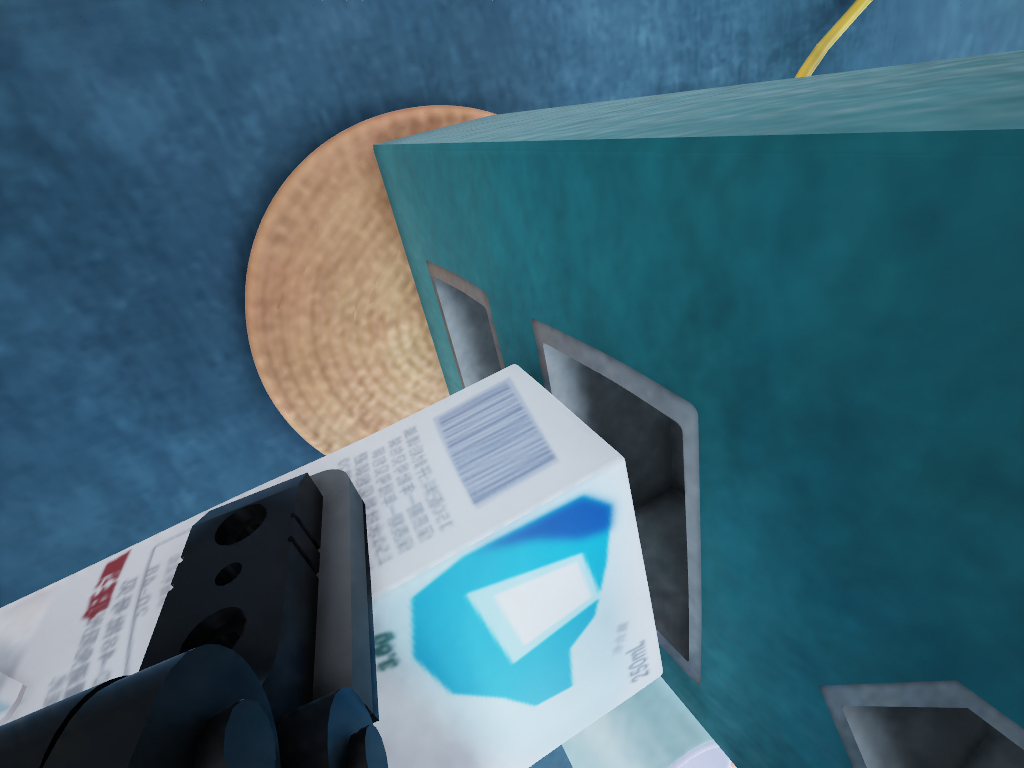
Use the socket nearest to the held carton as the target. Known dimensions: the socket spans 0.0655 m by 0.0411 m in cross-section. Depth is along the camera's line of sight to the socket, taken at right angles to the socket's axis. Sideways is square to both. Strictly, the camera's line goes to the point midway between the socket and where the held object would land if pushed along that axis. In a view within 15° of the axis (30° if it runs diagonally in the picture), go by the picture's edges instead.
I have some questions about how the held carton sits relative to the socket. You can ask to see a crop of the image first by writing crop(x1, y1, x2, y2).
crop(220, 138, 850, 768)
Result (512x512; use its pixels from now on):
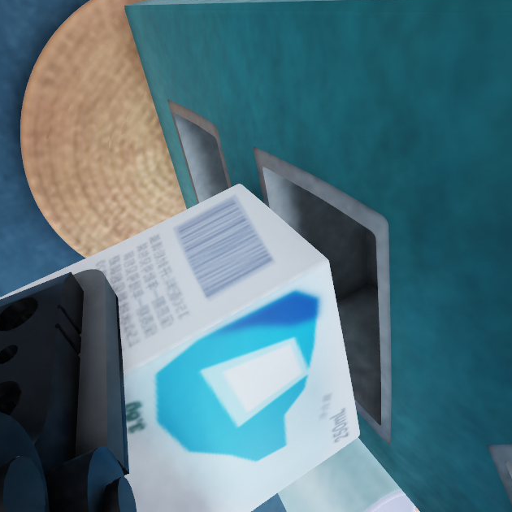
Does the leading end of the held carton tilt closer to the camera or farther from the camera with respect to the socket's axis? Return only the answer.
closer
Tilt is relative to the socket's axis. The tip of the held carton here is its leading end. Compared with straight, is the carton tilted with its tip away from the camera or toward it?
It's tilted with its tip toward the camera.
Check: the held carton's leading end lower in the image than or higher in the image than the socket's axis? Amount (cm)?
0.00 cm
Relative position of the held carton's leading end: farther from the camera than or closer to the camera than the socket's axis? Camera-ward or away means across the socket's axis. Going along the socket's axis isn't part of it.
farther
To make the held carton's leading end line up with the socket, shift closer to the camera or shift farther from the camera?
closer
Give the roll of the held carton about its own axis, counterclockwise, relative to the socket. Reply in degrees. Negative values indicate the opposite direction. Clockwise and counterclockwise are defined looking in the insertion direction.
0
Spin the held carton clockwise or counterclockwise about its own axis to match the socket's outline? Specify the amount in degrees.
0°
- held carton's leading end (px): [301, 308]
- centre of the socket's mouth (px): [321, 297]
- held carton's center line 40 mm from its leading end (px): [162, 389]
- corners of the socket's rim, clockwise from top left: [261, 163], [378, 232], [381, 429], [292, 330]
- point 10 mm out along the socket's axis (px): [290, 315]
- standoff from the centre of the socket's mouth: 0.57 cm
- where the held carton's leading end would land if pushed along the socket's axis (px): [319, 298]
